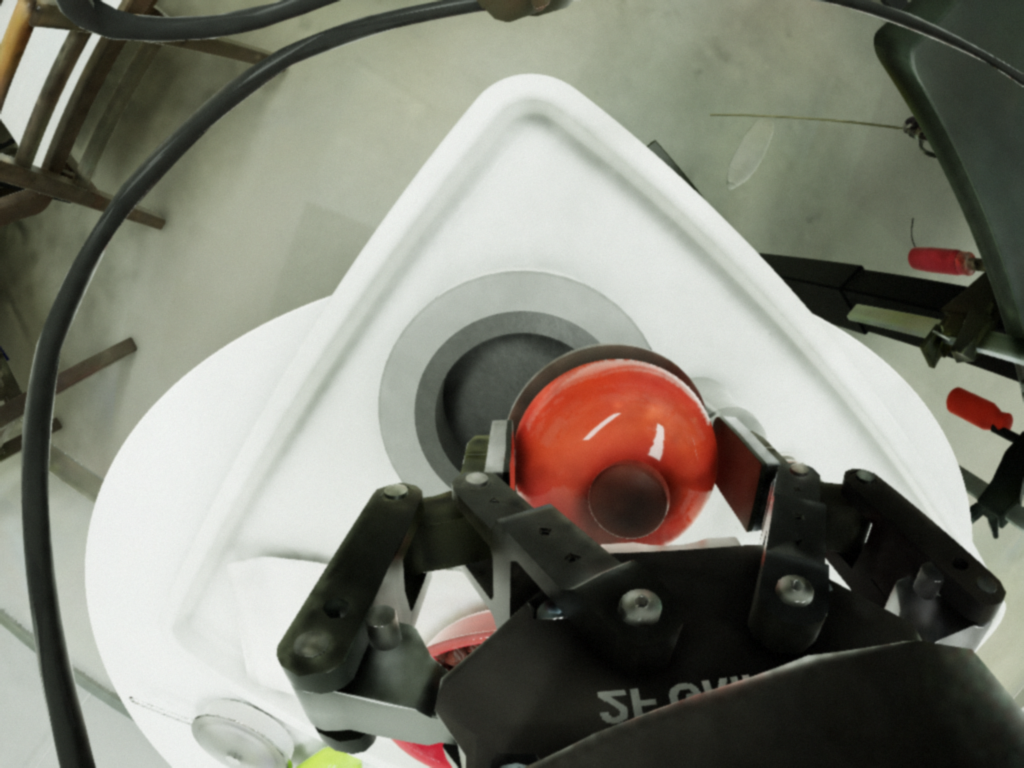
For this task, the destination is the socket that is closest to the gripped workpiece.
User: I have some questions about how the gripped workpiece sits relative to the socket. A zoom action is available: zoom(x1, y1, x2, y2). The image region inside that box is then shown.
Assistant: zoom(320, 220, 790, 690)
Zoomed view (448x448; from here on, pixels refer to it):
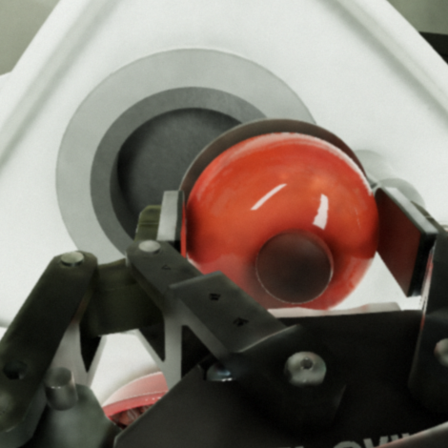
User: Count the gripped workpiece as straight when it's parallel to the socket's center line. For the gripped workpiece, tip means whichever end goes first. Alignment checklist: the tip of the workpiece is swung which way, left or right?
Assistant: right
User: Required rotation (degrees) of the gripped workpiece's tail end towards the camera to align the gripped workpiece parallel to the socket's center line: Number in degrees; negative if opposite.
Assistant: 1.2
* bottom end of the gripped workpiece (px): (274, 213)
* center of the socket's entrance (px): (192, 190)
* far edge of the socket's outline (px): (212, 260)
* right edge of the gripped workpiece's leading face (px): (367, 188)
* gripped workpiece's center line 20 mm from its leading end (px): (283, 238)
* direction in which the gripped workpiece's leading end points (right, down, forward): [0.02, -0.30, 0.95]
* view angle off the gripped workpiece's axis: 26.1°
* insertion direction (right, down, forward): [0.00, -0.28, 0.96]
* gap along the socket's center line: 43.4 mm
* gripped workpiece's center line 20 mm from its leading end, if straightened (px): (285, 236)
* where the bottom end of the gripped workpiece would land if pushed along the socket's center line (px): (257, 175)
